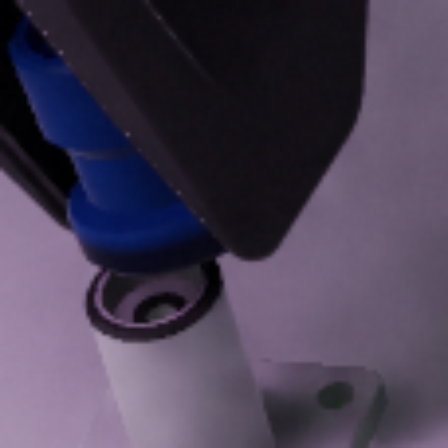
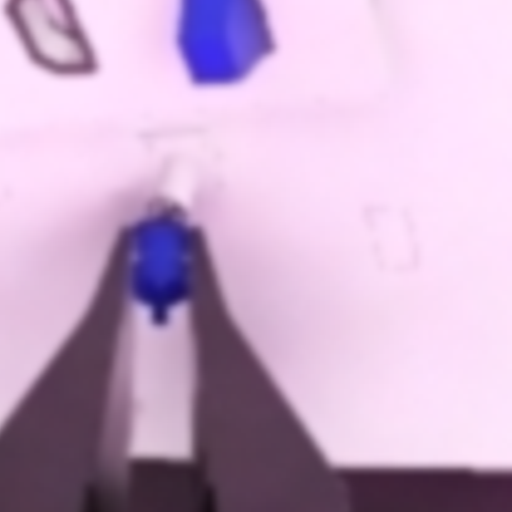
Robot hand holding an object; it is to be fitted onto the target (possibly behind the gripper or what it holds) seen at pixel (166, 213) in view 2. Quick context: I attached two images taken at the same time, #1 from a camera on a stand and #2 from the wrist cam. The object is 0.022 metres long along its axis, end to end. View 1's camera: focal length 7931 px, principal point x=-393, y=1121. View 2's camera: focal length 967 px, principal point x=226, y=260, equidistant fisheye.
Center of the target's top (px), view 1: x=151, y=285
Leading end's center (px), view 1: x=190, y=214
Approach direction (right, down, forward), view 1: [0.28, 0.64, 0.71]
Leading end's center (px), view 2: x=161, y=234
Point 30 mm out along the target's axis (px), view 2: x=130, y=327
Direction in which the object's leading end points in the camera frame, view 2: [-0.01, -0.84, 0.54]
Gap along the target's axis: 2.5 mm
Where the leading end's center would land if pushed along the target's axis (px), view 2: x=164, y=225
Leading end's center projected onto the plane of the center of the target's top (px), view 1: x=200, y=244

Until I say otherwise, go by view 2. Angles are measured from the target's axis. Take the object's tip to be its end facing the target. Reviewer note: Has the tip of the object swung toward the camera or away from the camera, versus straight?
The tip has swung 3° toward the camera.

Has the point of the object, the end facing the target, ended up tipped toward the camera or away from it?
Toward the camera

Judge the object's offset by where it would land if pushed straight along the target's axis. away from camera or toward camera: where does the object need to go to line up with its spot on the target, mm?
toward camera, 4.1 mm

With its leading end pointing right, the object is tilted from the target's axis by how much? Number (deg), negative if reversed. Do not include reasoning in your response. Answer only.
-13

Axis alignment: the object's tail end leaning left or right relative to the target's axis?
Right

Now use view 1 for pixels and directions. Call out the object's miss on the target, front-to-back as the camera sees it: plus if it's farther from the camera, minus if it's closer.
+2.2 mm

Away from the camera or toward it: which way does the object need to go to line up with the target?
toward
